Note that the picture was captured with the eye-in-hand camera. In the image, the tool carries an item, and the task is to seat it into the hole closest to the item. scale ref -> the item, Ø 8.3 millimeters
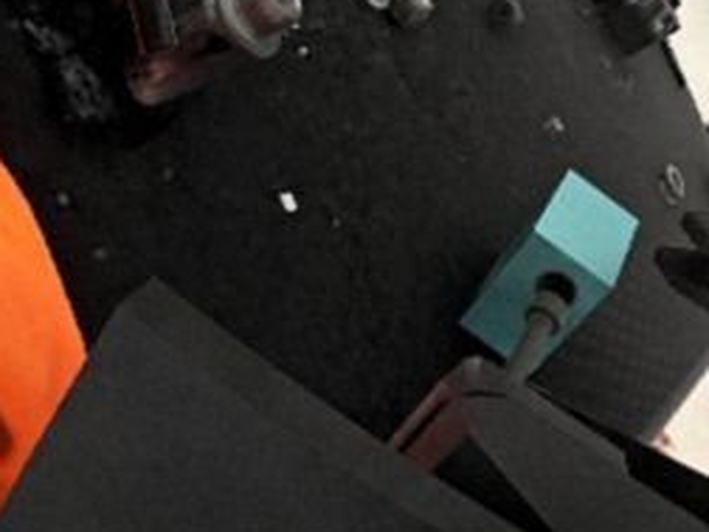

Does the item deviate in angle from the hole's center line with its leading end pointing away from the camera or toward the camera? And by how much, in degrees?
toward, 12°

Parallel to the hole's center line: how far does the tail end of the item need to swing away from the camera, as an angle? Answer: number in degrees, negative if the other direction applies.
-12

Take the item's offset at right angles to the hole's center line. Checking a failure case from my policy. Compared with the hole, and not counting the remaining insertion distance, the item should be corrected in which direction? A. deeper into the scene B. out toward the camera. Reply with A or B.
A

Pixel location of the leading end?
(550,304)

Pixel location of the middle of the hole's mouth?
(555,290)

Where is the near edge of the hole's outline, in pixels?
(563,274)

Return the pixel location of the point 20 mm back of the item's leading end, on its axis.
(513,373)

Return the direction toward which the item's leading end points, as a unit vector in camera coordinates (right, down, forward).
[0.41, -0.53, 0.74]

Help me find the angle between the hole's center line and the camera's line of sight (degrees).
36°

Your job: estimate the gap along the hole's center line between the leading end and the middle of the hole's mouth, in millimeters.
8.1 mm

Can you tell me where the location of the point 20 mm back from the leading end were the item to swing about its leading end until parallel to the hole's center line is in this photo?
(522,361)

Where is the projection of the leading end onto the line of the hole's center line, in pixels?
(545,310)

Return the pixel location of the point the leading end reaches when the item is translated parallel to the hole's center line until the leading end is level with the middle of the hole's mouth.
(560,284)

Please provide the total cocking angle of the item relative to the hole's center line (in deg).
12°
